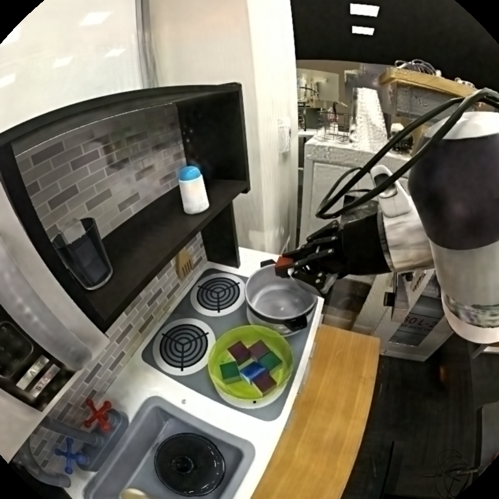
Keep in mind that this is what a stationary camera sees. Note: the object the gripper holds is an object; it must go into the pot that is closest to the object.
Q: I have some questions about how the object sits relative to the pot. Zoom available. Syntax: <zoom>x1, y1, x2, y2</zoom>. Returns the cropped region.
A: <zoom>220, 220, 340, 340</zoom>
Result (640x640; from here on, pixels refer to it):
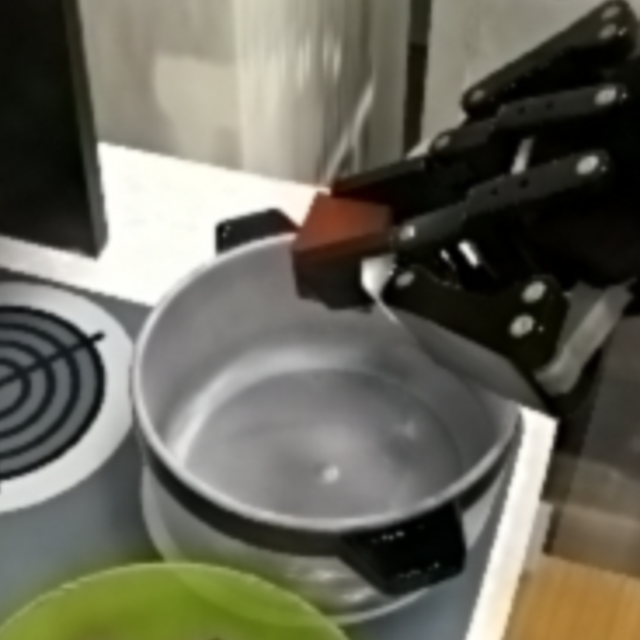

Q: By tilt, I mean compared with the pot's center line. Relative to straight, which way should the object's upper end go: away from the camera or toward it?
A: Its upper end should go away from the camera.

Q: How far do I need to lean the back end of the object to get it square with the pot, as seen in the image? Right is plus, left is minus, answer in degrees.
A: 5°

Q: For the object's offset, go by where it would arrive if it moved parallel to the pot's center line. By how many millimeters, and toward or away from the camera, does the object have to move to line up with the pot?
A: 23 mm toward the camera.

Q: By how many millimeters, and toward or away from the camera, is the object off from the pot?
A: 23 mm away from the camera.

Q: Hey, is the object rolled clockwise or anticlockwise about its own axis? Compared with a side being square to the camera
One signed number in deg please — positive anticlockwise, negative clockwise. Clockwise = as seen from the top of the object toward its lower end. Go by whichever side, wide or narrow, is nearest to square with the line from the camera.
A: -24

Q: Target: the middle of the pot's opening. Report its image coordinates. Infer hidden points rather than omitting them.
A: x=328, y=362

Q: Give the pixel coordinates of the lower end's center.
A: x=346, y=277

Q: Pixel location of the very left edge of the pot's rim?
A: x=140, y=354

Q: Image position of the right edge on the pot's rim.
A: x=516, y=366

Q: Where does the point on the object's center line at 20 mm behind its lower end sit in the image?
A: x=342, y=236

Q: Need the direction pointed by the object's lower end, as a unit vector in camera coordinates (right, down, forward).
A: [0.19, 0.69, 0.70]

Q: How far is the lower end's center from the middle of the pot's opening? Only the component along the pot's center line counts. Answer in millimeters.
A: 16 mm

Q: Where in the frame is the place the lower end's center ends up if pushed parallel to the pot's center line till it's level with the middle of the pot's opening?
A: x=345, y=311
